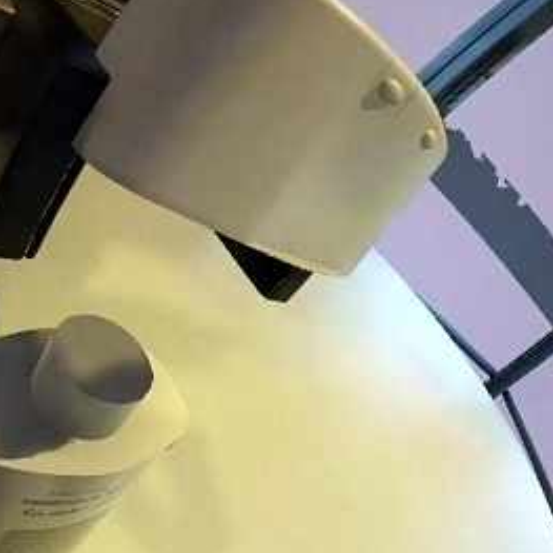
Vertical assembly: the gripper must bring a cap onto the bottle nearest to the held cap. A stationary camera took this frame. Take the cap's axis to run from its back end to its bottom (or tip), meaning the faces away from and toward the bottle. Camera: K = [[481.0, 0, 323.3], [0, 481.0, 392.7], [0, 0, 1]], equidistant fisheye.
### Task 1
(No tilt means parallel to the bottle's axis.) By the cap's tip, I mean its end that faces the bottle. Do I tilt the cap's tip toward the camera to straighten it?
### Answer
No.

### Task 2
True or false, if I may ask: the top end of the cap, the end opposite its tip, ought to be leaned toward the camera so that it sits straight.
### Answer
True

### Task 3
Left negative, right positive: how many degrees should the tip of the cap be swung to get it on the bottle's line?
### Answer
-6.5°

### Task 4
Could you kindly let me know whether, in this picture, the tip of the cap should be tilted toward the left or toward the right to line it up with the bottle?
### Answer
The tip should be tilted toward the left.

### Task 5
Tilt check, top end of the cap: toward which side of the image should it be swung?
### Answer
Right
